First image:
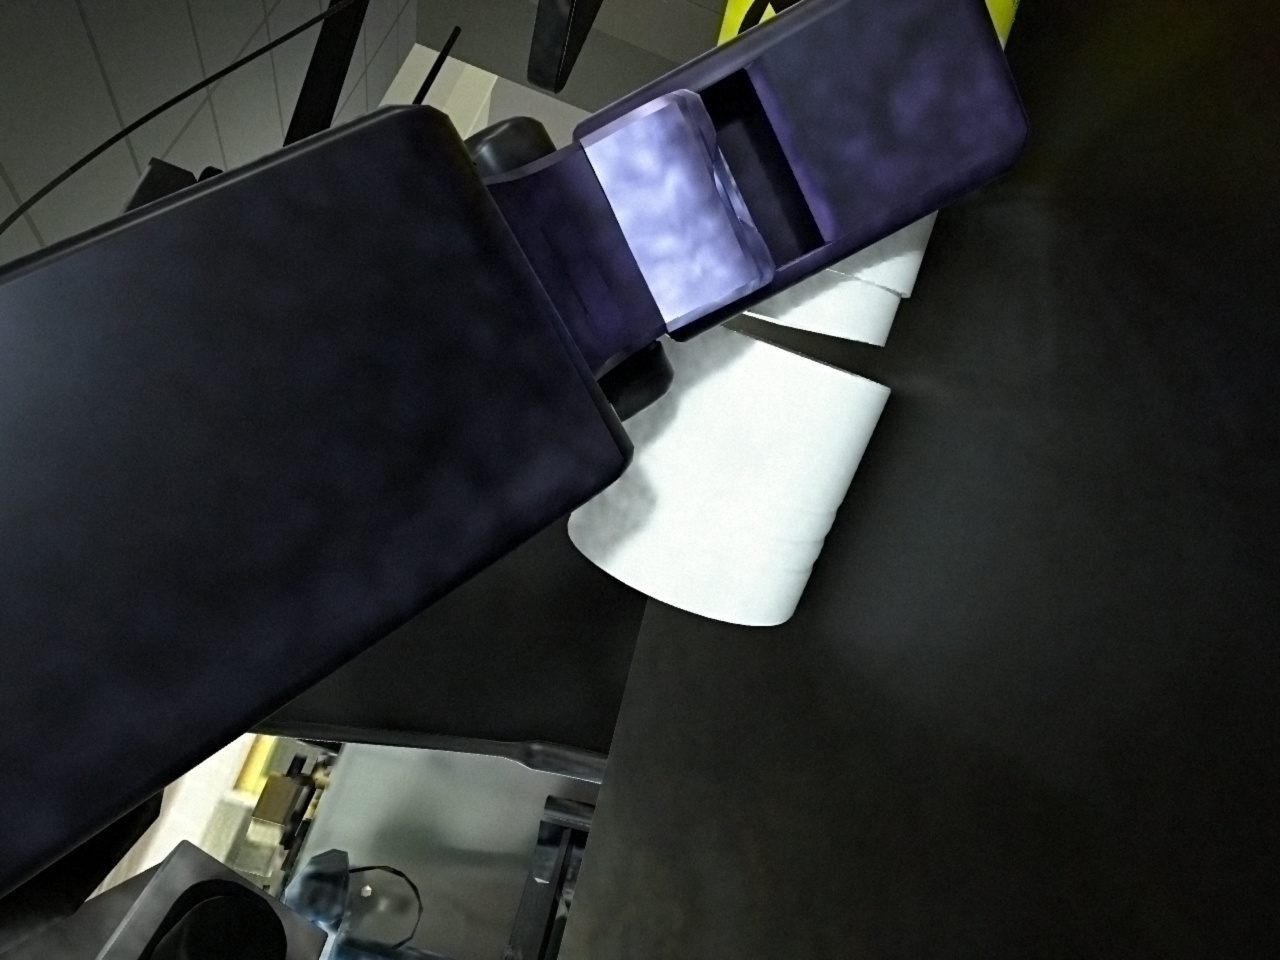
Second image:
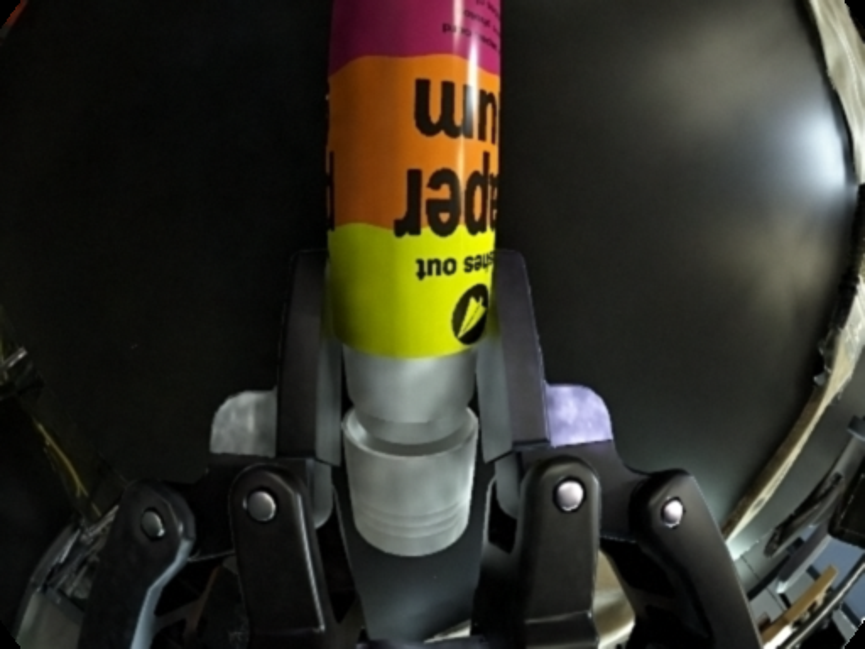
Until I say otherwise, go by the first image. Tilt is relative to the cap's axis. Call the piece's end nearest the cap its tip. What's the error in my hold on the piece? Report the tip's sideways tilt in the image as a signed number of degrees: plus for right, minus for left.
6°

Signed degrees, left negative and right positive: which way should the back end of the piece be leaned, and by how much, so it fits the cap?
+6°
